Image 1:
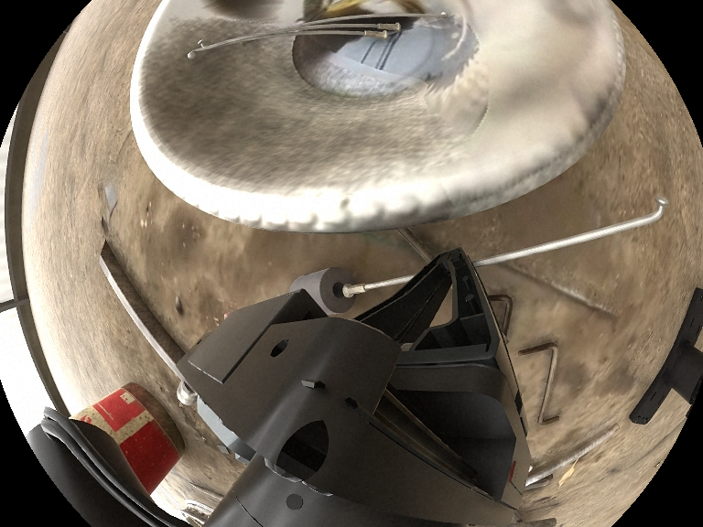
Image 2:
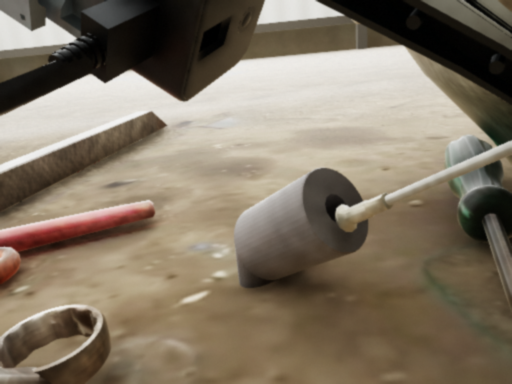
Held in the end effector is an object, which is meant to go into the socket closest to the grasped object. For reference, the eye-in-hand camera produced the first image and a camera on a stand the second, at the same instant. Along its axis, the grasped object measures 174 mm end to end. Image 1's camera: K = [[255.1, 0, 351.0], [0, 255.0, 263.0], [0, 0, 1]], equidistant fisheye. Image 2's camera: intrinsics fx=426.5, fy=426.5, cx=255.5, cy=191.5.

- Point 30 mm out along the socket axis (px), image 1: [372, 284]
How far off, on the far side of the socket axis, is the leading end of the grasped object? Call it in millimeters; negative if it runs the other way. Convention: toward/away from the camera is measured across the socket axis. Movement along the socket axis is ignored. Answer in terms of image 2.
-2
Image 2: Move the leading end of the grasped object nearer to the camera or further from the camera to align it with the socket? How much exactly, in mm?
2 mm further
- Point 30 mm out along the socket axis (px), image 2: [412, 173]
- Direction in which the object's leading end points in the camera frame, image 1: [-0.65, 0.20, 0.73]
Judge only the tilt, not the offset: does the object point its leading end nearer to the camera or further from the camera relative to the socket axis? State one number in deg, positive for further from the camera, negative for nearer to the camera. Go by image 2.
-1
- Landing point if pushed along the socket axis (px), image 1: [344, 291]
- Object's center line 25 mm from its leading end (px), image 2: [406, 192]
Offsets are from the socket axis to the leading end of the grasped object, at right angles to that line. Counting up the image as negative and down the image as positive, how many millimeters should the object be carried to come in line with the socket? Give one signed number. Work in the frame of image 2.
-4 mm
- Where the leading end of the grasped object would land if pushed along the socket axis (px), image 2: [338, 221]
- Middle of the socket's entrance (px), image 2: [337, 208]
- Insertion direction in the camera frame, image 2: [-0.57, 0.36, 0.74]
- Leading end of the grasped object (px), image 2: [342, 220]
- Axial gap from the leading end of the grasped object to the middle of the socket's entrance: 2 mm
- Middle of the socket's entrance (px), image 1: [339, 289]
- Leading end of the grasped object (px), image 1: [346, 291]
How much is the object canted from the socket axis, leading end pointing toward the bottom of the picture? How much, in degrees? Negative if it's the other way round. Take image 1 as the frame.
1
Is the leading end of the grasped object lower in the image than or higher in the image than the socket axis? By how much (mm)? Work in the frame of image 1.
1 mm lower
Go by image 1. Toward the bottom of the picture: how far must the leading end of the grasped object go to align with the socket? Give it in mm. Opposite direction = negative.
-1
